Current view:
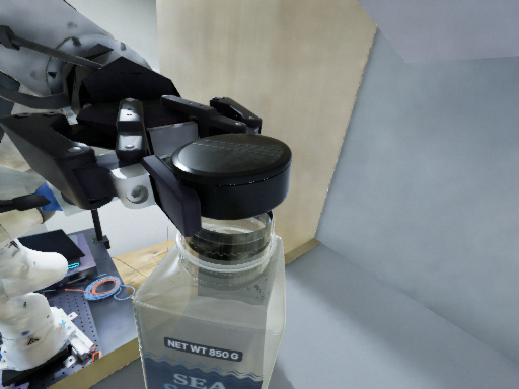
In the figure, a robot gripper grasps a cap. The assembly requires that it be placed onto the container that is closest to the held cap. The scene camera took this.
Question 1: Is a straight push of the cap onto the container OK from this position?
No. Swing the cap's back end 9.6° right and 10.4° to the far side, pivoting on its bottom. Move the cap 1.4 mm left. Then slide it straight on.
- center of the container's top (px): (230, 209)
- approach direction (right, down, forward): [-0.14, 0.91, 0.38]
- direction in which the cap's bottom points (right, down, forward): [0.01, 0.83, 0.56]
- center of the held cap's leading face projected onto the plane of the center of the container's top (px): (233, 208)
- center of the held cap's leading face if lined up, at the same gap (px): (233, 185)
